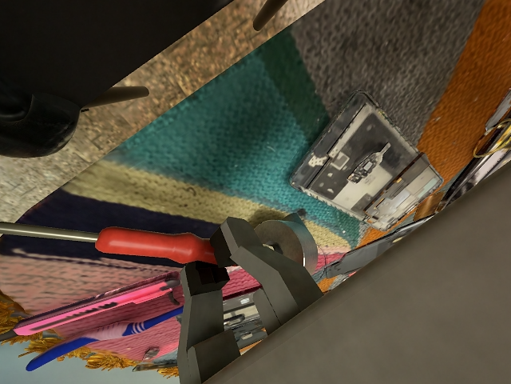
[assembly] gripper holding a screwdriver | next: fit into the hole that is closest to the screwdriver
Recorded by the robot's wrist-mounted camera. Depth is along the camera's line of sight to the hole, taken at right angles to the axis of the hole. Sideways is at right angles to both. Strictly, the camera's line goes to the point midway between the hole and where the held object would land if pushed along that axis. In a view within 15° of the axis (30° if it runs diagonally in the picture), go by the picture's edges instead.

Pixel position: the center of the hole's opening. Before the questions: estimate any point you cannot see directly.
(271, 254)
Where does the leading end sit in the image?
(267, 256)
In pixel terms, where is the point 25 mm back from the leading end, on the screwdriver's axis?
(241, 253)
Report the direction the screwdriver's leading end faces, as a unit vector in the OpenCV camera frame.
[0.67, 0.33, 0.67]
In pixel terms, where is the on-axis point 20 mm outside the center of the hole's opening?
(254, 257)
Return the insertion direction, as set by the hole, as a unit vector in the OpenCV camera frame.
[0.62, 0.18, 0.76]
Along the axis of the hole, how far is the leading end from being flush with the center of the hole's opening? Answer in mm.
6 mm
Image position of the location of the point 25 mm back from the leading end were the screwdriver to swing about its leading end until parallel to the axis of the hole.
(243, 261)
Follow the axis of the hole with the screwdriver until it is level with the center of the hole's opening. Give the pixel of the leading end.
(271, 255)
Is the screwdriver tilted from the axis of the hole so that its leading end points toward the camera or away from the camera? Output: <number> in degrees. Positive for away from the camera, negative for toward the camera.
-2
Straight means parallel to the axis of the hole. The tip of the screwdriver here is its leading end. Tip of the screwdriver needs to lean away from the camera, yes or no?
Yes
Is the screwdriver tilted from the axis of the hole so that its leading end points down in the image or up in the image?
Down
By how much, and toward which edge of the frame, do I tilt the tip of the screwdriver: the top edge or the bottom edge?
10° toward the top edge
